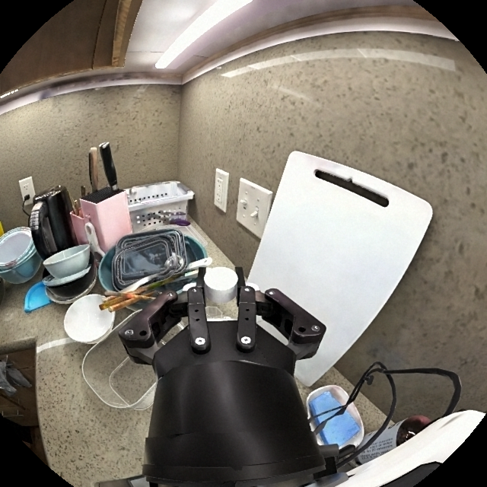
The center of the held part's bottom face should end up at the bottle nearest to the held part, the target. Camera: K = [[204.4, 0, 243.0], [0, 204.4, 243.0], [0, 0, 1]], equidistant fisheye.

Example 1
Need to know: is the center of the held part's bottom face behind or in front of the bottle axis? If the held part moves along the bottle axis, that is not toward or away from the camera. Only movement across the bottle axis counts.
Behind
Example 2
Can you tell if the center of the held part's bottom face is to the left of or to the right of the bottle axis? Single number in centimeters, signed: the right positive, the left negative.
+0.92
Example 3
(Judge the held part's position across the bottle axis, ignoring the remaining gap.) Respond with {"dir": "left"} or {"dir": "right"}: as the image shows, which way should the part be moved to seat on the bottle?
{"dir": "left"}
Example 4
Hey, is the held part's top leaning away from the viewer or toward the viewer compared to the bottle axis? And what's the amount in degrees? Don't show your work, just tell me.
1° toward
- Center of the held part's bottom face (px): (220, 290)
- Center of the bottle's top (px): (211, 314)
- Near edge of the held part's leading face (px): (221, 303)
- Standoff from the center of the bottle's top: 3.46 cm
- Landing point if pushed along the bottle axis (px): (220, 313)
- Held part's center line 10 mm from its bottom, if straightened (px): (221, 283)
